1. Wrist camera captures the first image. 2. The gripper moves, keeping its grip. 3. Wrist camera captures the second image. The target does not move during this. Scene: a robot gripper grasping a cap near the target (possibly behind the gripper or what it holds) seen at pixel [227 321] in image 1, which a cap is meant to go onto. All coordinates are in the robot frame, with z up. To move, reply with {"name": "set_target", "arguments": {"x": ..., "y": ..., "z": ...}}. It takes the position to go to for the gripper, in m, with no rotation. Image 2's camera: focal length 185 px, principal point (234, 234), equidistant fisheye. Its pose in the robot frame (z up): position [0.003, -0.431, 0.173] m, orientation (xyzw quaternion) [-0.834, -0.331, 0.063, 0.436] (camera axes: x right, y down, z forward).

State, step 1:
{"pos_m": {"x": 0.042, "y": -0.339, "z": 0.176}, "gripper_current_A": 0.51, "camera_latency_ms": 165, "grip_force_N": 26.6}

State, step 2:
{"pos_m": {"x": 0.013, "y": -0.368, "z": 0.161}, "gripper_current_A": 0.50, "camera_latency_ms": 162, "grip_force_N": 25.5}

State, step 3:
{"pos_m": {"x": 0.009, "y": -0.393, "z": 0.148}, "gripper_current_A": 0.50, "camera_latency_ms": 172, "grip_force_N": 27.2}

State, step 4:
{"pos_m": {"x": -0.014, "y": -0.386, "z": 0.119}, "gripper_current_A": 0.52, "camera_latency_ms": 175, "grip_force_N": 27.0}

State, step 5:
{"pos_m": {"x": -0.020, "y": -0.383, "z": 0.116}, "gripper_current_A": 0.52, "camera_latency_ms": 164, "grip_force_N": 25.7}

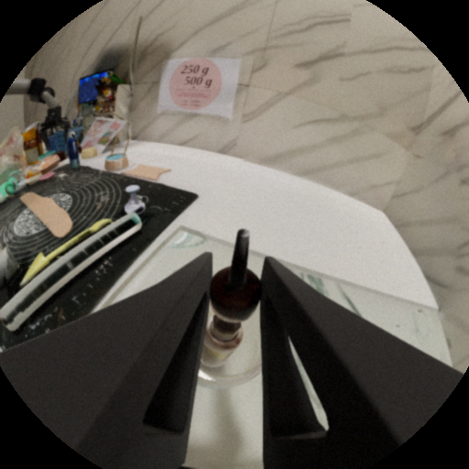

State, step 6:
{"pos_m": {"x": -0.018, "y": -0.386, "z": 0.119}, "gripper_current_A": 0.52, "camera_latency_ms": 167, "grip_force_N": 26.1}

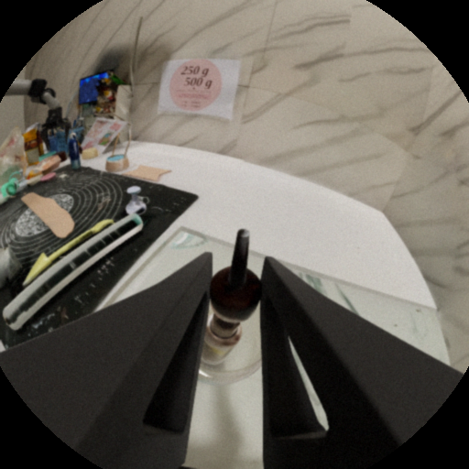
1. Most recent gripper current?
0.52 A
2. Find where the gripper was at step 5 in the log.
{"x": -0.020, "y": -0.383, "z": 0.116}
